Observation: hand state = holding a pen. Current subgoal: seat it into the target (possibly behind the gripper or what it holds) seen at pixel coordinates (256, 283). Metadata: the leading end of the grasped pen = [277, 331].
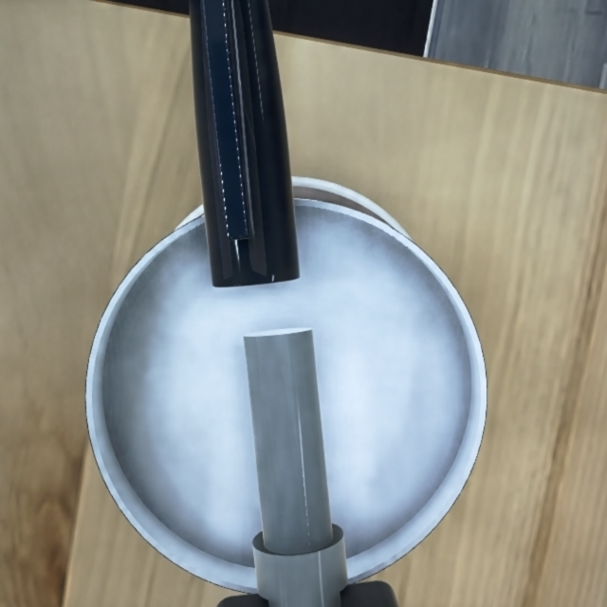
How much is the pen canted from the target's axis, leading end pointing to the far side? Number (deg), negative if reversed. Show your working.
Leading end at [277, 331]
30 mm back along its center line: [300, 562]
If it were straight, that would be at [300, 558]
The difference has a component of 3.8 px to the near side
At about 3.37 px/mm, that's 3.8 / 3.37 = 1.1 mm
Its rear end leans asin(1.1 / 30) = 2° that way, so its leading end points to the far side
Final answer: 2
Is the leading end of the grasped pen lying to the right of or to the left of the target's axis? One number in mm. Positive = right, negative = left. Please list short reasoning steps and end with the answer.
Leading end at [277, 331], target at [256, 283]
Gap along the axis ≈ 6.1 mm
Pushed straight in, it lands at [273, 284]
Its miss has a component of 16.2 px right
Scale that way ≈ 7.5 px/mm
Offset = 16.2 / 7.5 = 2.2 mm
Final answer: 2.2
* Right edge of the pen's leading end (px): [312, 328]
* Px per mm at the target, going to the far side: 0.3
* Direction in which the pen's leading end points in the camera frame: [-0.10, -0.99, -0.04]
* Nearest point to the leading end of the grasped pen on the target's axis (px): [261, 326]
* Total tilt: 2°
